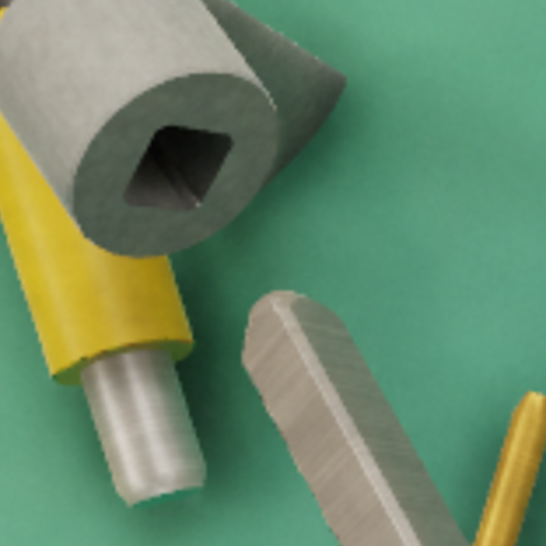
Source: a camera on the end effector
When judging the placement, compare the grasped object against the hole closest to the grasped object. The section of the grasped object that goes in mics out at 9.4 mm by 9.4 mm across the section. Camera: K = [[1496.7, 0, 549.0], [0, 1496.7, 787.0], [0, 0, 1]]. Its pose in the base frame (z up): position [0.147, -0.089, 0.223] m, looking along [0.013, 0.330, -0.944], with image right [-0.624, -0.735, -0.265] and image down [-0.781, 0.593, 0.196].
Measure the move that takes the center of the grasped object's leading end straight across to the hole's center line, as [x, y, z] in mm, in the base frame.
[-0.4, 0.4, -1.7]
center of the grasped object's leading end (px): [274, 310]
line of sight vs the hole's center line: 52°
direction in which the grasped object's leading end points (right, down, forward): [-0.46, -0.84, 0.29]
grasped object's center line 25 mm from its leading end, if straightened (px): [393, 479]
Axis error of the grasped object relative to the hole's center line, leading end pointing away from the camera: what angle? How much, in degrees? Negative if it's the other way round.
4
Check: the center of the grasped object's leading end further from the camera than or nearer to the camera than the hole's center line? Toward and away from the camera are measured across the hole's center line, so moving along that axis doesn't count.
nearer
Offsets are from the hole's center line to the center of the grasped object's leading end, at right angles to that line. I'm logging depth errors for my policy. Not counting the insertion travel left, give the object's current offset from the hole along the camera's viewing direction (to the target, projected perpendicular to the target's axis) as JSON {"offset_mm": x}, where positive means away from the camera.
{"offset_mm": -1.8}
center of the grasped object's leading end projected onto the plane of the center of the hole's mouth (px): [171, 161]
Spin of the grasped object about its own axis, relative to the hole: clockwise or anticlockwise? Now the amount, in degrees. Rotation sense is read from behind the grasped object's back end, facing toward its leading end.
clockwise, 3°
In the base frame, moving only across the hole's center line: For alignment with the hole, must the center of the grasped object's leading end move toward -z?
yes
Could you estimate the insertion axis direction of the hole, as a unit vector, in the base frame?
[0.98, 0.00, -0.22]
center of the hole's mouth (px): [178, 169]
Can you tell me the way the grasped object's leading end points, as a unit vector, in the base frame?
[0.95, -0.06, -0.31]
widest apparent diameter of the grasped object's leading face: 70 px
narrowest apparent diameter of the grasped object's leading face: 45 px
